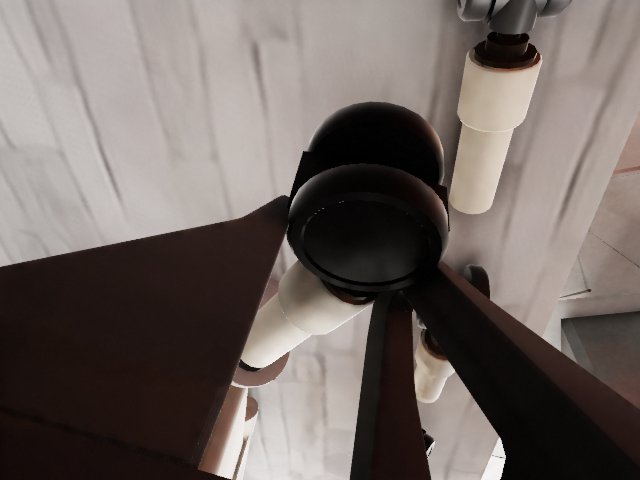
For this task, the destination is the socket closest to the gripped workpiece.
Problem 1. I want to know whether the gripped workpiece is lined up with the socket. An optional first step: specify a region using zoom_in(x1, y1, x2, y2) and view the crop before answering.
zoom_in(190, 230, 380, 420)
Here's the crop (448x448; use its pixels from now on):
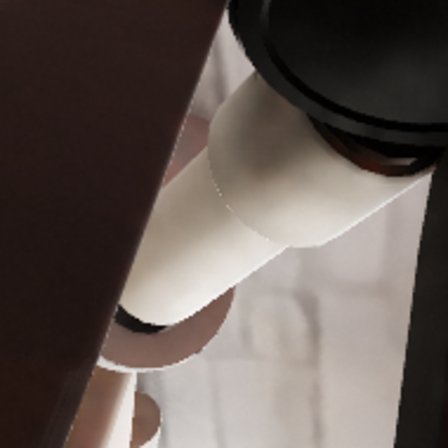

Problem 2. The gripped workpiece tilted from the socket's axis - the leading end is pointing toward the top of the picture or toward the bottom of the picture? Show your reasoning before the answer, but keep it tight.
Leading end at (157, 270)
50 mm back along its center line: (342, 116)
If it were straight, that would be at (215, 220)
The difference has a component of 117.6 px toward the top of the picture
At about 9.75 px/mm, that's 117.6 / 9.75 = 12.1 mm
Its rear end leans asin(12.1 / 50) = 14° that way, so its leading end points toward the bottom of the picture
Answer: down

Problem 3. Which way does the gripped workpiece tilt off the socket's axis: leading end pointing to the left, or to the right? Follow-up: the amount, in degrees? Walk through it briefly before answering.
Leading end at (157, 270)
50 mm back along its center line: (342, 116)
If it were straight, that would be at (215, 220)
The difference has a component of 134.0 px to the right
At about 9.6 px/mm, that's 134.0 / 9.6 = 14.0 mm
Its rear end leans asin(14.0 / 50) = 16° that way, so its leading end points to the left
Answer: left, 16°

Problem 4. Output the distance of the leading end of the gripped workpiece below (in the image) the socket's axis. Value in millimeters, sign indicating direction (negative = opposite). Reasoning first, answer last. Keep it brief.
Leading end at (157, 270), socket at (150, 277)
Gap along the axis ≈ 11.7 mm
Pushed straight in, it lands at (148, 278)
Its miss has a component of 0.4 px toward the bottom of the picture
Scale that way ≈ 6.7 px/mm
Offset = 0.4 / 6.7 = 0.1 mm
Answer: 0.1

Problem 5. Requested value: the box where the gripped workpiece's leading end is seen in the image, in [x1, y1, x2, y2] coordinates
[104, 218, 206, 325]

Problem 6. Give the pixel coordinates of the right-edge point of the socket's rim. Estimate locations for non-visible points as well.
(204, 278)

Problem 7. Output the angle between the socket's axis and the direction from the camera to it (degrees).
8°

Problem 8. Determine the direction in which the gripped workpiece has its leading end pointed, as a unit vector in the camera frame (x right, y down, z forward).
[-0.50, 0.51, 0.70]

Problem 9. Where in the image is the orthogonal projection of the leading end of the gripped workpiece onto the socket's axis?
(159, 270)
